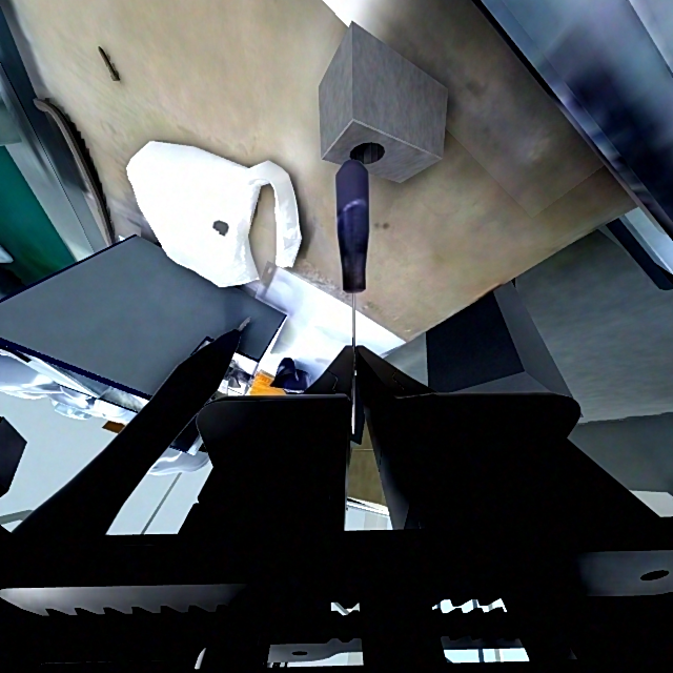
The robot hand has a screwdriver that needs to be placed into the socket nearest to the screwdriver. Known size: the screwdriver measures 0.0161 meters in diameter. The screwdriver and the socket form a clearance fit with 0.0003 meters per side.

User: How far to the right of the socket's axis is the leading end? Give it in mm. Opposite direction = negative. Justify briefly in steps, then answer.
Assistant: Leading end at (352, 166), socket at (367, 154)
Gap along the axis ≈ 6.6 mm
Pushed straight in, it lands at (351, 149)
Its miss has a component of 15.3 px to the left
Scale that way ≈ 2.18 px/mm
Offset = 15.3 / 2.18 = 7.0 mm
So: -7.0
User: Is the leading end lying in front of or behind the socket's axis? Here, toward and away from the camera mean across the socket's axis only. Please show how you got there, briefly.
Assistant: Leading end at (352, 166), socket at (367, 154)
Gap along the axis ≈ 6.6 mm
Pushed straight in, it lands at (351, 149)
Its miss has a component of 6.5 px toward the viewer
Scale that way ≈ 1.36 px/mm
Offset = 6.5 / 1.36 = 4.8 mm
So: in front
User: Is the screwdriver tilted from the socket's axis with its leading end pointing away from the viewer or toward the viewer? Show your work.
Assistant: If it were straight, the screwdriver would be seen about 64° from end-on
It's seen about 60° from end-on
Its tail end leans 64 - 60 = 4° toward the viewer, so its leading end points away from the viewer
So: away
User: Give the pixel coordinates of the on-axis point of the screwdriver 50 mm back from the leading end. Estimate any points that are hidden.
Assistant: (353, 277)
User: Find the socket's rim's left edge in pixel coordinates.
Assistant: (349, 156)
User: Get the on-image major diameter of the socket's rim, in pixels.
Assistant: 35 px
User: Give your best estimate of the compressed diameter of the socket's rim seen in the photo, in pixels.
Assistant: 21 px
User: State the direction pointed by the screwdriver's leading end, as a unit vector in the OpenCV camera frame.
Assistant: [-0.03, -0.99, -0.16]
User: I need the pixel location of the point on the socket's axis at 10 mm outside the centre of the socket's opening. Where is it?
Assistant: (366, 178)
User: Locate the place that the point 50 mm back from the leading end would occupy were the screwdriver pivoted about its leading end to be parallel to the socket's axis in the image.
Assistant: (353, 278)
